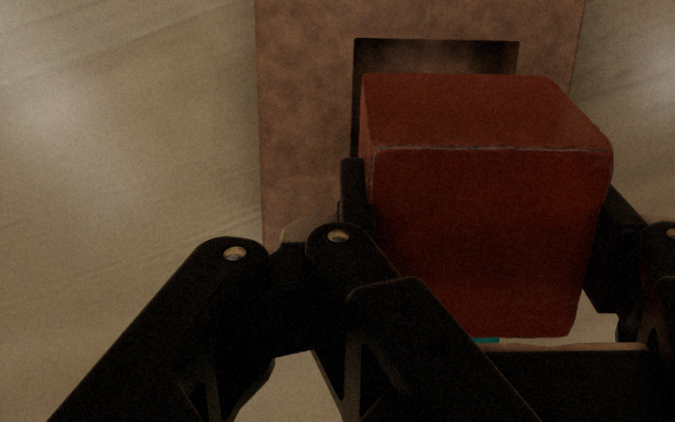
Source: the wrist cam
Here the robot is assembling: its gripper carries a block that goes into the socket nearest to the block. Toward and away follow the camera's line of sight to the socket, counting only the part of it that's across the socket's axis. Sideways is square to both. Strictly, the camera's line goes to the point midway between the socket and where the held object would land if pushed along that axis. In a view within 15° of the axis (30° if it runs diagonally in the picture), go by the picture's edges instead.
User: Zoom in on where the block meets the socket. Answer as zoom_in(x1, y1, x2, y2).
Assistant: zoom_in(250, 0, 640, 390)
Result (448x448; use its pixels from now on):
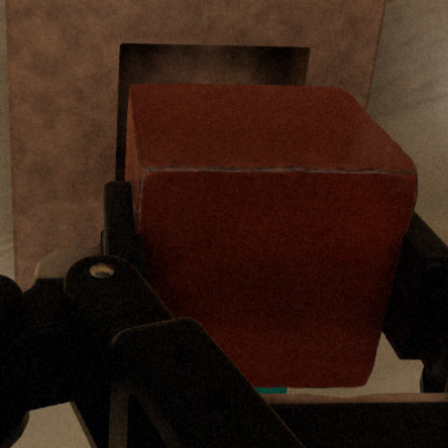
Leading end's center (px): (225, 180)
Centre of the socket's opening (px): (207, 136)
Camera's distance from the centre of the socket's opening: 21.5 cm
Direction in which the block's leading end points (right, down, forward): [-0.01, -0.49, 0.87]
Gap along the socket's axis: 29 mm
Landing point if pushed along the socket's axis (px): (210, 144)
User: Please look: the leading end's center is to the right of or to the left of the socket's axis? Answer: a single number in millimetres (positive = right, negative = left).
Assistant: 0
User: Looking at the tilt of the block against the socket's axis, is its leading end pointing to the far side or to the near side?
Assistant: Near side
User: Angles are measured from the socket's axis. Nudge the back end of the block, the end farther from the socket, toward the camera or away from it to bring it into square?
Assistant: Toward the camera
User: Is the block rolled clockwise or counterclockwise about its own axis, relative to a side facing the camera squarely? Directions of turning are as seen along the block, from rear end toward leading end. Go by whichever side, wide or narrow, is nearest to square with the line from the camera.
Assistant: Clockwise
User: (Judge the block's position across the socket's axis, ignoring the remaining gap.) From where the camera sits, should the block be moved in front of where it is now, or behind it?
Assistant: in front
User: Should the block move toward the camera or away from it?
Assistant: toward
